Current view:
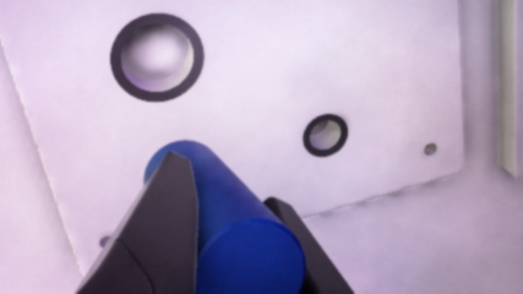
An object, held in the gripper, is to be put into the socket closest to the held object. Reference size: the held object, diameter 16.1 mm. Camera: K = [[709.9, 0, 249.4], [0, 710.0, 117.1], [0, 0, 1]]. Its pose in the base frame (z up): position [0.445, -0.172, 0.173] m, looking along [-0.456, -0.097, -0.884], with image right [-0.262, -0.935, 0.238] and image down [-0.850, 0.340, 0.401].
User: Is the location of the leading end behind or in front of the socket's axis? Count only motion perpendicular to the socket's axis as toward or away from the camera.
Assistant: Behind

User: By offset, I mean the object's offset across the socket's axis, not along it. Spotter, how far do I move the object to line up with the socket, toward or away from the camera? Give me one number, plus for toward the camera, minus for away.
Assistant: +13.8 mm

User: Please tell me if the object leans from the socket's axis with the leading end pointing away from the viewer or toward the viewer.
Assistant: Away

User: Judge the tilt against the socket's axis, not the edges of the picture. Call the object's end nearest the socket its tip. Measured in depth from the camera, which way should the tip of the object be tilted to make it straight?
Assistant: Toward the camera

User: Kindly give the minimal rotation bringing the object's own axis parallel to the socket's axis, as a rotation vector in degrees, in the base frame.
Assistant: [-6, -11, 0]

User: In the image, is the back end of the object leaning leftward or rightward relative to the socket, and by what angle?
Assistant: Rightward, 6°

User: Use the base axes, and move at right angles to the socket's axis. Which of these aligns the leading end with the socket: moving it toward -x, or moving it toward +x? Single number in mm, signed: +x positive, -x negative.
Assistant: 13.7

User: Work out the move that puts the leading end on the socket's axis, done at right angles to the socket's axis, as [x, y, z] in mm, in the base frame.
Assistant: [13.7, -3.5, 0.0]

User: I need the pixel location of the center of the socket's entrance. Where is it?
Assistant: x=157, y=58

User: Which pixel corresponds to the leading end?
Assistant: x=183, y=178

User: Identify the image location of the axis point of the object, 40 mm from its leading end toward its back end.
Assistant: x=234, y=251

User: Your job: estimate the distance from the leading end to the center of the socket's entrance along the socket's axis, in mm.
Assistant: 32.8 mm

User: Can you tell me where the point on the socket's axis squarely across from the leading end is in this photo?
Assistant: x=178, y=114

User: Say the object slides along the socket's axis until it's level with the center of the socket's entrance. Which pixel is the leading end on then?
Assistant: x=162, y=113

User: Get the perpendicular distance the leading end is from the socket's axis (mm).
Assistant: 14.1 mm
